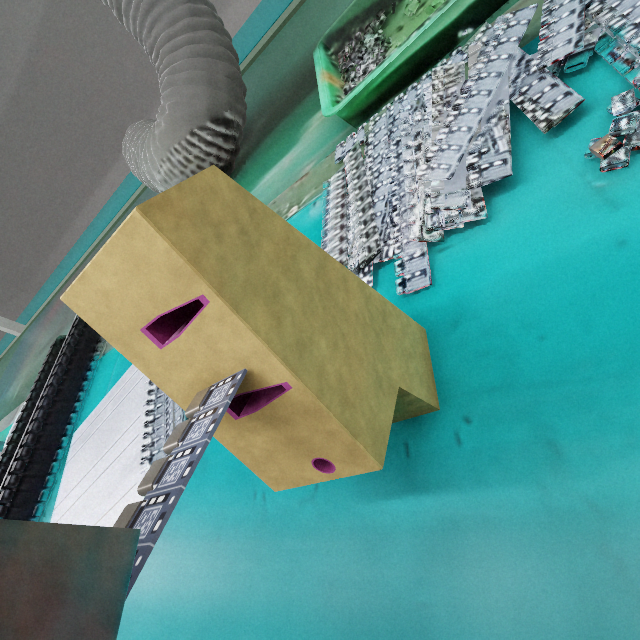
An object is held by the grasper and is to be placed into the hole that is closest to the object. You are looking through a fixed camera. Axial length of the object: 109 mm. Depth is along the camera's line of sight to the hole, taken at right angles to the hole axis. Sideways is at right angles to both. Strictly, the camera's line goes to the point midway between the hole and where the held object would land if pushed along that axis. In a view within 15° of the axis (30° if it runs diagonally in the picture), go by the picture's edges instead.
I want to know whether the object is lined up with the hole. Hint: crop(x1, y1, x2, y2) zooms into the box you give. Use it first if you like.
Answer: crop(90, 320, 350, 580)
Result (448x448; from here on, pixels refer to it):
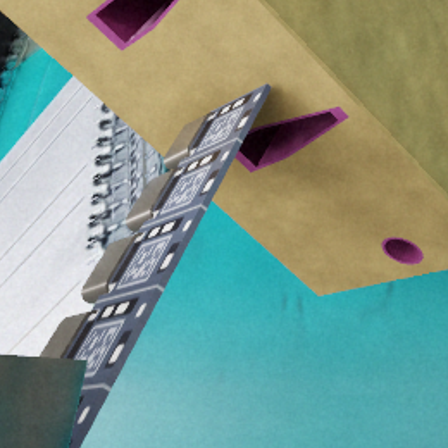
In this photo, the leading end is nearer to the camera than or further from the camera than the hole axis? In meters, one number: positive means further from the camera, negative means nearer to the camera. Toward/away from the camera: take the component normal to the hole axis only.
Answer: -0.0009
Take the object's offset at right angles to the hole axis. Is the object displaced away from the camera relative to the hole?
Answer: No
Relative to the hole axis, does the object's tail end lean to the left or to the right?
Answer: Right
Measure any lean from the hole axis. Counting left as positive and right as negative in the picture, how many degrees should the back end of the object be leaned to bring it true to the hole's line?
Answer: 4°
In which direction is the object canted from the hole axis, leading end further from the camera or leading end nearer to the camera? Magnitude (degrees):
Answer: Nearer, 1°
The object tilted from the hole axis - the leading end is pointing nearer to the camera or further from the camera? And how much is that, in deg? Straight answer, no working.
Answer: Nearer, 1°
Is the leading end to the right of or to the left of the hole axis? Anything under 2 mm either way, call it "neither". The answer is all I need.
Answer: Left
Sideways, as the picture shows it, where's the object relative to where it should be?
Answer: Too far left
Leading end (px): (231,103)
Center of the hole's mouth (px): (286,136)
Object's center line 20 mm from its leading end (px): (170,211)
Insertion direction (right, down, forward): [0.29, -0.57, 0.77]
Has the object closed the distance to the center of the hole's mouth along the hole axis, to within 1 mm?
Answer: Yes
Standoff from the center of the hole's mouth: 0.0006 m
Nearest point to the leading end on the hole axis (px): (284,139)
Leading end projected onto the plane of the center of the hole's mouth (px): (233,101)
